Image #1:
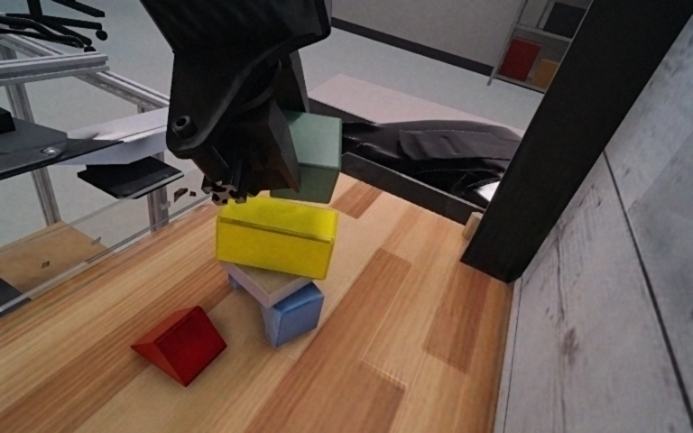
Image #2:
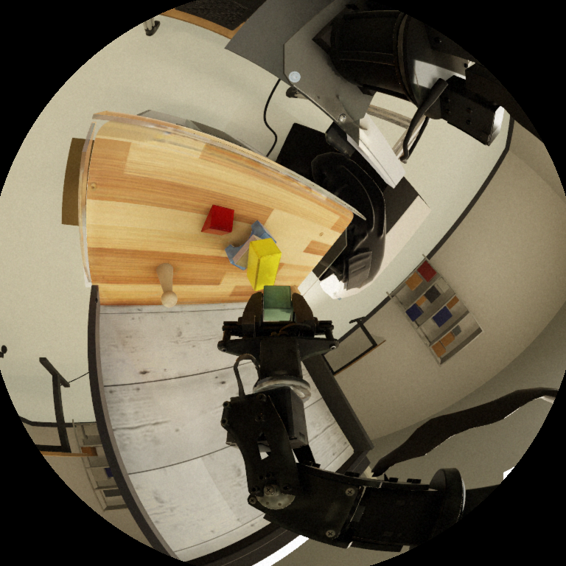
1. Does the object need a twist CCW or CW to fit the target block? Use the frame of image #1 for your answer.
It needs an 8° twist CW.

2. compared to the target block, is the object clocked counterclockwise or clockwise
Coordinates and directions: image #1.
counterclockwise

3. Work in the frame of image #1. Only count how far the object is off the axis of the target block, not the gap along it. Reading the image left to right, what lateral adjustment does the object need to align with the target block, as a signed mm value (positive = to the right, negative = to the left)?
-7.4 mm

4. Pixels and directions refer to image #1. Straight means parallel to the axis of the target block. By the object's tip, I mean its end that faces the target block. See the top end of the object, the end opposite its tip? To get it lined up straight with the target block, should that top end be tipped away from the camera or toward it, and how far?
Away from the camera, 25 degrees.

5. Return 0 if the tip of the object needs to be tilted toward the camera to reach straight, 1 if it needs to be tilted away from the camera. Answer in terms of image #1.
0
